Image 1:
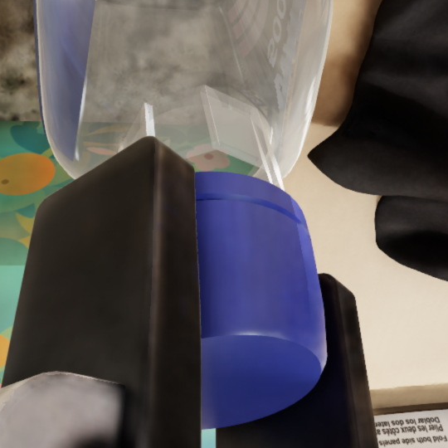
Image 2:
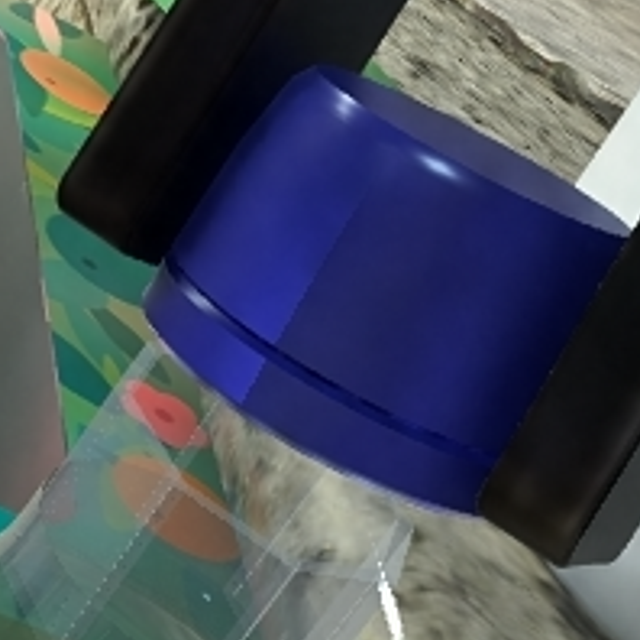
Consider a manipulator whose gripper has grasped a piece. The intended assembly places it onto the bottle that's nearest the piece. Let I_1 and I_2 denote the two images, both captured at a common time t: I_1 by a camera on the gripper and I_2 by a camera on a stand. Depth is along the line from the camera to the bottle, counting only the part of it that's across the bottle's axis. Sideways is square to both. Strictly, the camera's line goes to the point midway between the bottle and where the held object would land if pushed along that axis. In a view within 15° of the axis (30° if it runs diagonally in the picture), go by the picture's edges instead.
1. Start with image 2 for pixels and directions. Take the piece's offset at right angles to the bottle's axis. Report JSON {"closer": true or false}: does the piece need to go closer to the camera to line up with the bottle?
{"closer": true}
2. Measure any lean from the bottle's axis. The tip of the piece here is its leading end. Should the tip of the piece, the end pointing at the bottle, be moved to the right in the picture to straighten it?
No
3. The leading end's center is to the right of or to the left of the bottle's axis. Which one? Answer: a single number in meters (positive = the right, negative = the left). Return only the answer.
0.0014
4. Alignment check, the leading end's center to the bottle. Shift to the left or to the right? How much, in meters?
0.0014 m left
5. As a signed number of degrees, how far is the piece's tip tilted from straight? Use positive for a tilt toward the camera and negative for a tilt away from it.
+9°
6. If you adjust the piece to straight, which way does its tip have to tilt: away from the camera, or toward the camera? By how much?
Away from the camera, 9 degrees
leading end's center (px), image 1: (195, 243)
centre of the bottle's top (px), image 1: (206, 215)
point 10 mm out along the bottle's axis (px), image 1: (214, 261)
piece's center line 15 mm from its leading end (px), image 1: (209, 338)
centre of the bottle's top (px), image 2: (269, 459)
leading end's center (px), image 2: (330, 408)
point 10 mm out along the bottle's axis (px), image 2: (344, 355)
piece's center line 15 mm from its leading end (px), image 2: (428, 228)
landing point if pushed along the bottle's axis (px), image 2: (291, 462)
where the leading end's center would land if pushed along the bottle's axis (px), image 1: (191, 219)
